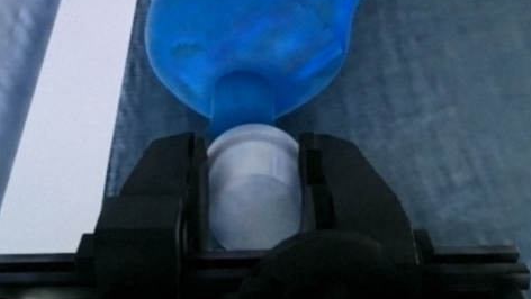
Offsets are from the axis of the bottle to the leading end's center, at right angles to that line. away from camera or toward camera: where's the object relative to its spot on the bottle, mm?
away from camera, 7.3 mm

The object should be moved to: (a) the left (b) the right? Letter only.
a

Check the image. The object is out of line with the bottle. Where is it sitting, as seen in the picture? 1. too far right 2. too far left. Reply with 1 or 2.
1

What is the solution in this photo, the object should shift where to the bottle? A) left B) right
A

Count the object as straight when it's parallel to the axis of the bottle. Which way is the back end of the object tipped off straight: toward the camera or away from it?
The back end is tipped toward the camera.

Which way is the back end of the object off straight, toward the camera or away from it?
Toward the camera, by 25°.

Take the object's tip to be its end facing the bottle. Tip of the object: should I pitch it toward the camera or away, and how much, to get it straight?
Toward, 25°
